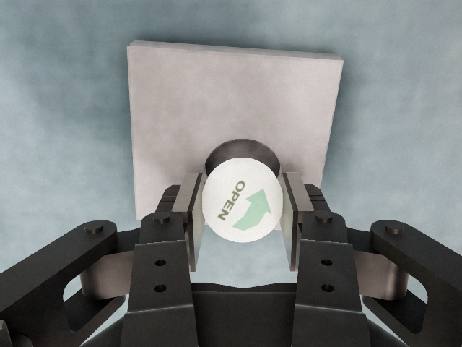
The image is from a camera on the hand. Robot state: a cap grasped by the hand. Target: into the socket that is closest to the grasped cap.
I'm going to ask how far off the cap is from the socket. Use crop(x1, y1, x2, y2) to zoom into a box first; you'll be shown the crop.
crop(140, 100, 320, 280)
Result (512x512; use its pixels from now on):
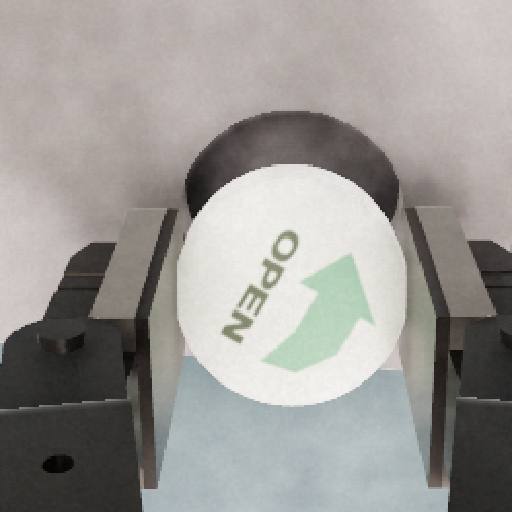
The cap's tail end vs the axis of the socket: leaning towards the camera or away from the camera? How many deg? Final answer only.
towards, 19°
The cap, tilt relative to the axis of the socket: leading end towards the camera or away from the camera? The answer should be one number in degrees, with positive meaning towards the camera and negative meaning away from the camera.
-19
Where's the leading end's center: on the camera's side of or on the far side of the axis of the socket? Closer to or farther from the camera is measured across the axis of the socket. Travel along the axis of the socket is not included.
far side
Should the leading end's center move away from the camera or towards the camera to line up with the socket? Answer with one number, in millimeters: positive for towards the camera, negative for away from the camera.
+6
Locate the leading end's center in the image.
(290, 274)
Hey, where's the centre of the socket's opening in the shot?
(291, 214)
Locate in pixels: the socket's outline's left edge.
(180, 212)
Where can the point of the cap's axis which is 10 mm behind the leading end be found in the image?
(291, 288)
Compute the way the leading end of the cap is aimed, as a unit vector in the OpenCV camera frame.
[0.02, -0.14, 0.99]
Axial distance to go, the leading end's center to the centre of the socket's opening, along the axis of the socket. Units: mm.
7 mm
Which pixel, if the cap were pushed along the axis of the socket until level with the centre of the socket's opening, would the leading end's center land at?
(291, 250)
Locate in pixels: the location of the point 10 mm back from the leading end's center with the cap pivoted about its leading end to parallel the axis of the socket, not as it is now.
(290, 310)
